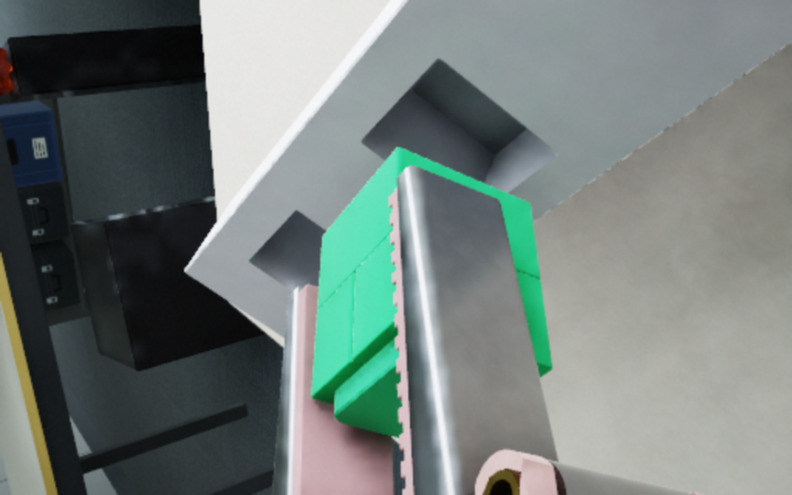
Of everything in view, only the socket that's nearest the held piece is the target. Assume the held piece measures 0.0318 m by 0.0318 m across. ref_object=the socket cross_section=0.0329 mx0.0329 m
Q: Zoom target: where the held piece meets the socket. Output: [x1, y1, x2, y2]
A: [280, 0, 680, 400]
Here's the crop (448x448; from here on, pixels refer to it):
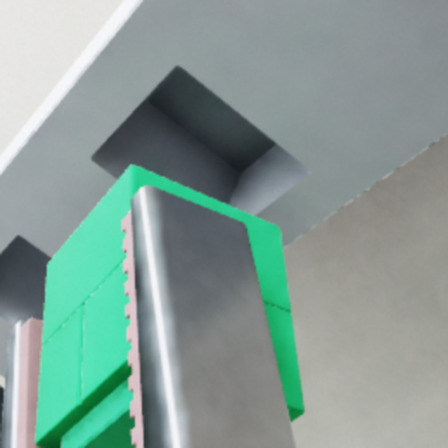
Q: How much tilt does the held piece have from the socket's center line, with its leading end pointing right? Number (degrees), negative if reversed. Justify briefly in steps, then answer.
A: Leading end at [160, 246]
10 mm back along its center line: [162, 289]
If it were straight, that would be at [143, 284]
The difference has a component of 18.5 px right
At about 5.57 px/mm, that's 18.5 / 5.57 = 3.3 mm
Its rear end leans asin(3.3 / 10) = 19° that way, so its leading end points left
Final answer: -19
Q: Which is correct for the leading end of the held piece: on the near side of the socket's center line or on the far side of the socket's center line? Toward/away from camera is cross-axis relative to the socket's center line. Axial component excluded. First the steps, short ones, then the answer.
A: Leading end at [160, 246], socket at [195, 164]
Gap along the axis ≈ 21.4 mm
Pushed straight in, it lands at [193, 173]
Its miss has a component of 9.3 px to the far side
Scale that way ≈ 3.69 px/mm
Offset = 9.3 / 3.69 = 2.5 mm
Final answer: Far side
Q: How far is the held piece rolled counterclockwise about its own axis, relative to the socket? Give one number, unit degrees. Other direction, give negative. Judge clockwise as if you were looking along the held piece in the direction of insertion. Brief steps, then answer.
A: Across its leading end, its midline runs from [86, 217] to [230, 273]
Matched to the socket, that would run from [87, 215] to [228, 274]
So it's rolled about 2° counterclockwise
Final answer: +2
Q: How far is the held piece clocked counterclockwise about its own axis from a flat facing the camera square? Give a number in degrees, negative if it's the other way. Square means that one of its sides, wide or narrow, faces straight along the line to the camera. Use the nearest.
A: -33
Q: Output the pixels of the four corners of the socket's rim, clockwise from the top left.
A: [177, 64], [312, 171], [210, 249], [89, 158]
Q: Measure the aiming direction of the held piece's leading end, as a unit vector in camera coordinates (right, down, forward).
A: [0.00, -0.79, 0.62]
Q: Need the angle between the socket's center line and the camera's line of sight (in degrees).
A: 43
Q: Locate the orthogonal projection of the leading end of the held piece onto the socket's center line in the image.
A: [163, 237]
